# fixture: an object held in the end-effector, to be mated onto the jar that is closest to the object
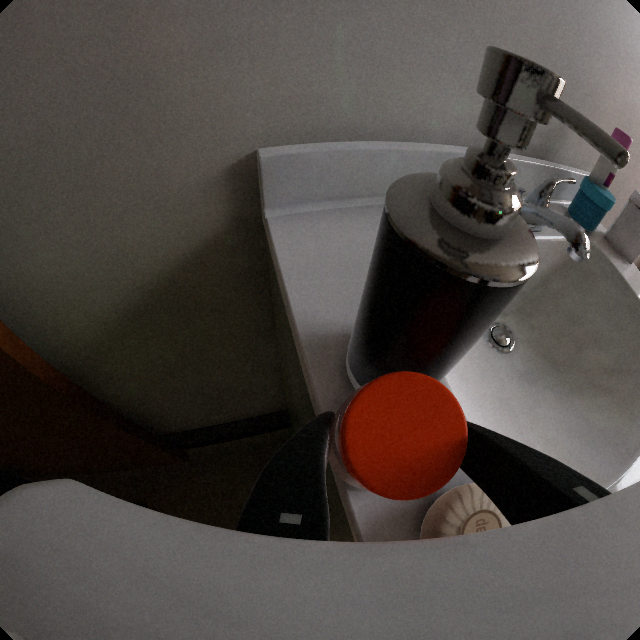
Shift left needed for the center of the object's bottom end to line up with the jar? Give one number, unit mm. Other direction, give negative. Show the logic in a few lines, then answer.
Leading end at [398, 438], jar at [390, 427]
Gap along the axis ≈ 3.7 mm
Pushed straight on, it lands at [396, 439]
Its miss has a component of 4.1 px right
Scale that way ≈ 2.03 px/mm
Offset = 4.1 / 2.03 = 2.0 mm
=> 2.0

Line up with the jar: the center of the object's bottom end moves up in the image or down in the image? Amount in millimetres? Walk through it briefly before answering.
Leading end at [398, 438], jar at [390, 427]
Gap along the axis ≈ 3.7 mm
Pushed straight on, it lands at [396, 439]
Its miss has a component of 12.5 px down in the image
Scale that way ≈ 2.03 px/mm
Offset = 12.5 / 2.03 = 6.2 mm
=> up, 6.2 mm

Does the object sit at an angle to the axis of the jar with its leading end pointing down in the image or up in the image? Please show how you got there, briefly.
Leading end at [398, 438]
10 mm back along its center line: [404, 436]
If it were straight, that would be at [404, 433]
The difference has a component of 2.6 px down in the image
At about 2.24 px/mm, that's 2.6 / 2.24 = 1.2 mm
Its tail end leans asin(1.2 / 10) = 7° that way, so its leading end points up in the image
=> up

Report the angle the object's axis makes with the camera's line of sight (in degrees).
16 degrees

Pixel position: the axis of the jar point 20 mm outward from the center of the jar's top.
[403, 415]

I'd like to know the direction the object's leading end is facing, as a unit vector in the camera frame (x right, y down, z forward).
[-0.01, 0.46, 0.89]

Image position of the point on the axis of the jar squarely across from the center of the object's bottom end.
[392, 425]
